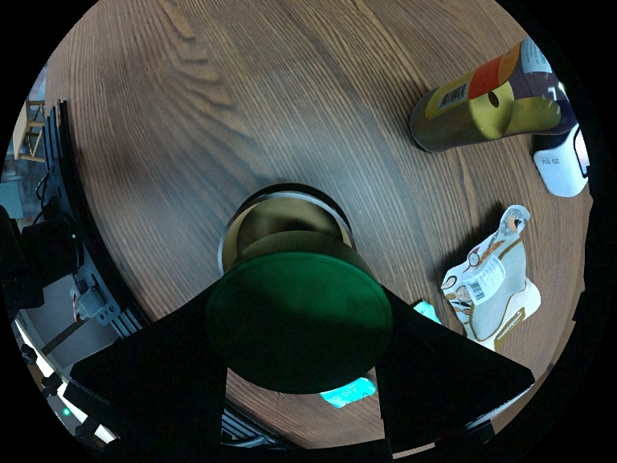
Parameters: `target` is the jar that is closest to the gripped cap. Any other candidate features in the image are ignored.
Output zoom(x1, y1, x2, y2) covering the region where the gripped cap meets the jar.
zoom(180, 80, 510, 410)
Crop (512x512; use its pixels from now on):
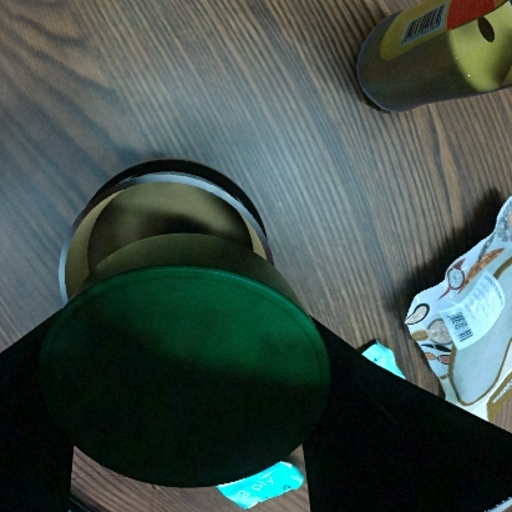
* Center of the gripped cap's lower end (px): [185, 352]
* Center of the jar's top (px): [164, 288]
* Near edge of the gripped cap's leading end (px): [197, 233]
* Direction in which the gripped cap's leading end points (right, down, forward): [-0.01, -0.23, 0.97]
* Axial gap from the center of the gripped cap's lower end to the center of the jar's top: 2.5 mm
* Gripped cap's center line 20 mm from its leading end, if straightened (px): [185, 398]
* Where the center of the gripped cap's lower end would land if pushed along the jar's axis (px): [185, 347]
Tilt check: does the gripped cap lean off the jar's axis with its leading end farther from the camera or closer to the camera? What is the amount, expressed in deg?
Closer, 1°
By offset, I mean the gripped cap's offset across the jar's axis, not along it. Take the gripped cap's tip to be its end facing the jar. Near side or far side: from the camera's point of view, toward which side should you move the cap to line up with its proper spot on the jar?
Near side
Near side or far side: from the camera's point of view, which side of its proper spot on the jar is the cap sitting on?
Far side
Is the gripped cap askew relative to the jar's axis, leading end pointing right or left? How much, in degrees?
Right, 1°
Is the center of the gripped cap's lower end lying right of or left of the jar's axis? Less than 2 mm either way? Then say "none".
Right
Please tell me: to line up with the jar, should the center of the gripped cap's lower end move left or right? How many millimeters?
Left, 7.0 mm
